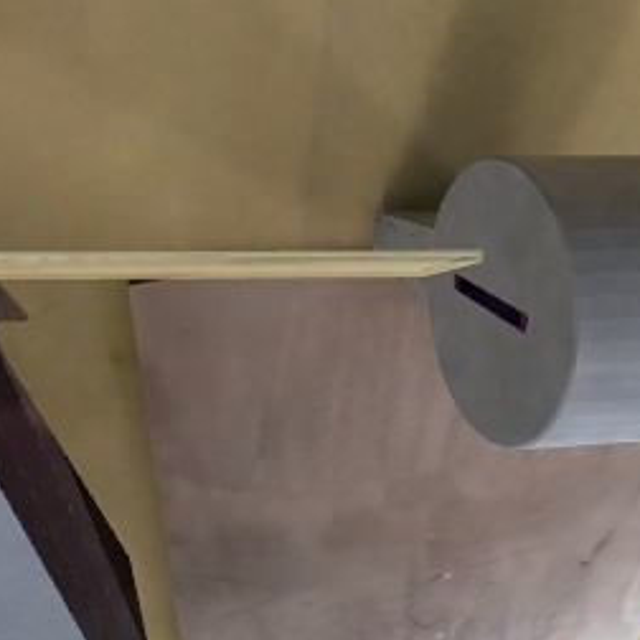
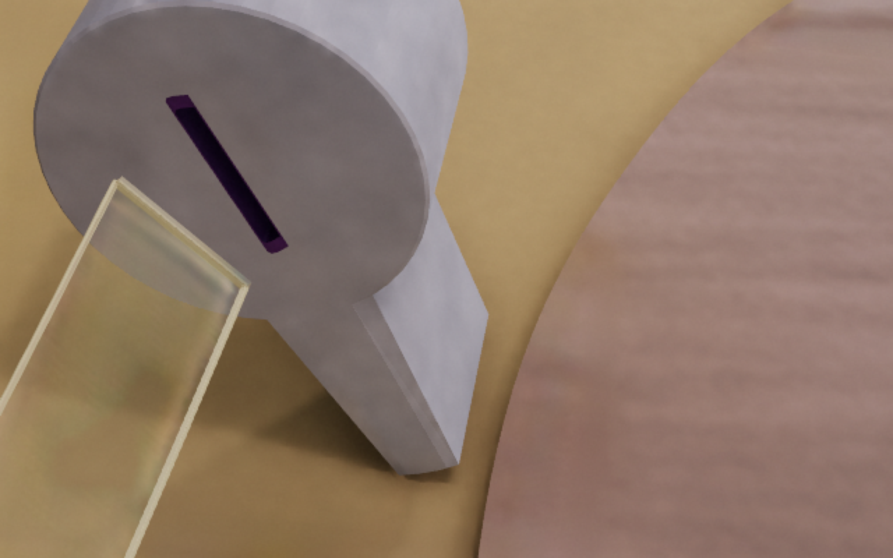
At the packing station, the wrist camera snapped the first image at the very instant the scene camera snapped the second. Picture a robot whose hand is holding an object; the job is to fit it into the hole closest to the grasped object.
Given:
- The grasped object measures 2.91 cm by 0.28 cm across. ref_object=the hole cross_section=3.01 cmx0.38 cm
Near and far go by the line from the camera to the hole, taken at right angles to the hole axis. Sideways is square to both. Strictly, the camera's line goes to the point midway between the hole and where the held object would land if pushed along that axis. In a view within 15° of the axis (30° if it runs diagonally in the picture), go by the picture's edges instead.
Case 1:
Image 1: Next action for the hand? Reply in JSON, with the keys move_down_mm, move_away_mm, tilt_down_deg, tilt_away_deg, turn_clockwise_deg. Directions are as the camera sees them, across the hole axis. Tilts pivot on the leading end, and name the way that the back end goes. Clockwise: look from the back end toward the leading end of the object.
{"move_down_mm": 8.9, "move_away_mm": -0.3, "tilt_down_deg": 1, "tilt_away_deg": 1, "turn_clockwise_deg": 22}
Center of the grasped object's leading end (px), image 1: (455, 264)
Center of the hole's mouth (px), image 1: (486, 300)
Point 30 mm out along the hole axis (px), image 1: (365, 304)
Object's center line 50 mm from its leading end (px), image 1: (249, 264)
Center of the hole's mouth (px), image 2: (229, 176)
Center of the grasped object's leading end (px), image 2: (184, 227)
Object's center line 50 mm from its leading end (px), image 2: (77, 452)
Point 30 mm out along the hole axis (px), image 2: (178, 298)
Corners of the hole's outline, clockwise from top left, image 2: (173, 111), (192, 105), (281, 238), (263, 243)
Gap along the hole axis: 7 mm
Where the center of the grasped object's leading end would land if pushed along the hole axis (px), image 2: (196, 200)
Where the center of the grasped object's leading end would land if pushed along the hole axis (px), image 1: (484, 263)
